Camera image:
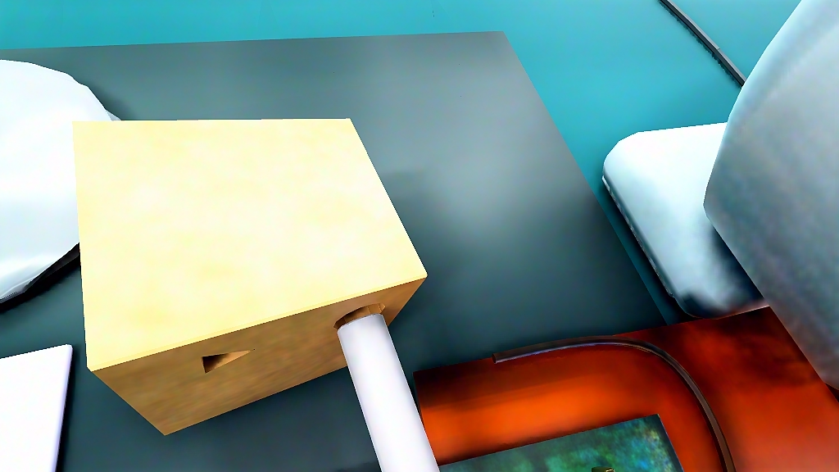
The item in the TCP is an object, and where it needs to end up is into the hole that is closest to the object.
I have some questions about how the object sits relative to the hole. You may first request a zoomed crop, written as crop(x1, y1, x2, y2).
crop(280, 232, 520, 472)
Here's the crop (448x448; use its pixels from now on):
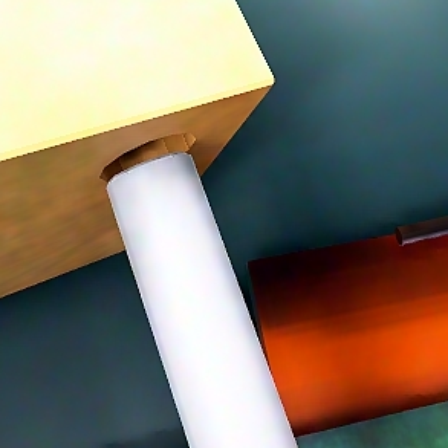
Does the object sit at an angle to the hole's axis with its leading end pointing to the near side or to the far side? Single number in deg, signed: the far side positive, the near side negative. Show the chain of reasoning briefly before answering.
If it were straight, the object would be seen about 74° from end-on
It's seen about 82° from end-on
Its back end leans 82 - 74 = 8° to the far side, so its leading end points to the near side
Final answer: -8
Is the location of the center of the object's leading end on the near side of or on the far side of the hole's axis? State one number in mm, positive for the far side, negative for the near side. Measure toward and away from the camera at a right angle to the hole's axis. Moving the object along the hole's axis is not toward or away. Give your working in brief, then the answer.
Leading end at (147, 166), hole at (148, 158)
Gap along the axis ≈ 1.0 mm
Pushed straight in, it lands at (144, 158)
Its miss has a component of 1.2 px to the near side
Scale that way ≈ 2.49 px/mm
Offset = 1.2 / 2.49 = 0.5 mm
Final answer: -0.5
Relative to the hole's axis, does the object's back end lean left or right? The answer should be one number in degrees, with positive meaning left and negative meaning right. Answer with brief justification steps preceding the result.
Leading end at (147, 166)
20 mm back along its center line: (210, 348)
If it were straight, that would be at (218, 346)
The difference has a component of 8.2 px left
At about 10.08 px/mm, that's 8.2 / 10.08 = 0.8 mm
Its back end leans asin(0.8 / 20) = 2° that way, so its leading end points right
Final answer: 2
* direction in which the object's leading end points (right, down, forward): [-0.37, -0.88, 0.29]
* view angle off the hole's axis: 74 degrees
